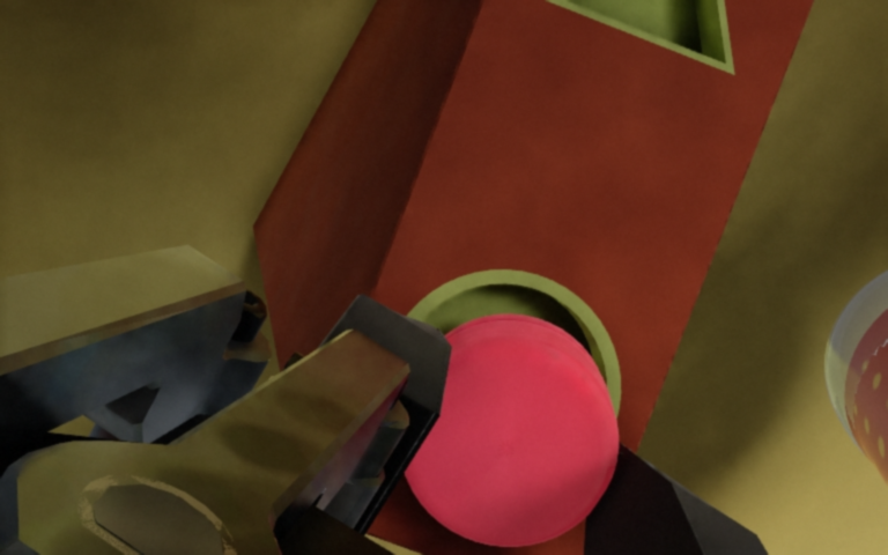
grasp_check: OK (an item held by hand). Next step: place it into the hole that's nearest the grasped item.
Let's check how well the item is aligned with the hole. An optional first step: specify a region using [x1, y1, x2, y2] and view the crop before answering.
[290, 165, 680, 555]
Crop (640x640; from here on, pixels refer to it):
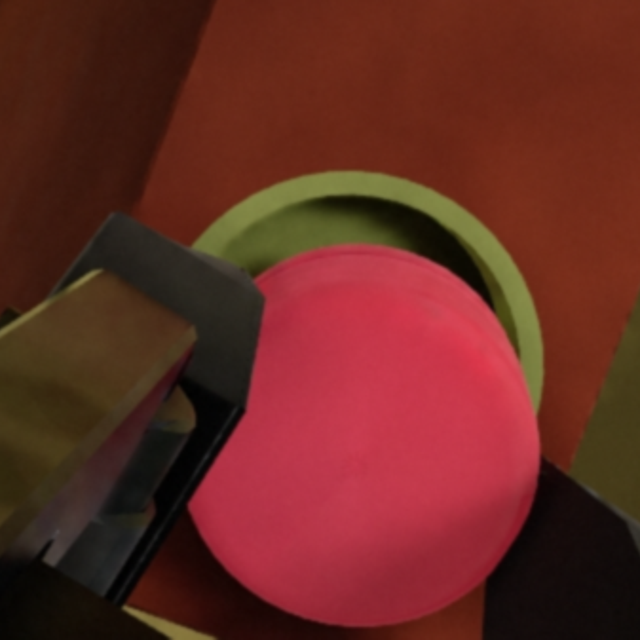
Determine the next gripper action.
Tilt the item's rear end 6.0° to the right and 7.1° toward the top of the picture, pivoting on its leading end. Move the item 2 mm toward the top of the picture. Then slide it straight in.
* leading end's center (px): (357, 400)
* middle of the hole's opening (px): (346, 368)
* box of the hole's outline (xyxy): [172, 194, 520, 540]
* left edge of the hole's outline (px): (172, 369)
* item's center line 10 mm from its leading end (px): (357, 435)
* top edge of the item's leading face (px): (358, 242)
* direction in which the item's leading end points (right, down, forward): [0.07, -0.18, 0.98]
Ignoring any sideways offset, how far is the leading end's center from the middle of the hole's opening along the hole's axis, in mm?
Unclear when looking along the axis: about 1 to 17 mm. A look from the side would settle it.
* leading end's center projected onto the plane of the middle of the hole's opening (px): (353, 391)
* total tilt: 9.3°
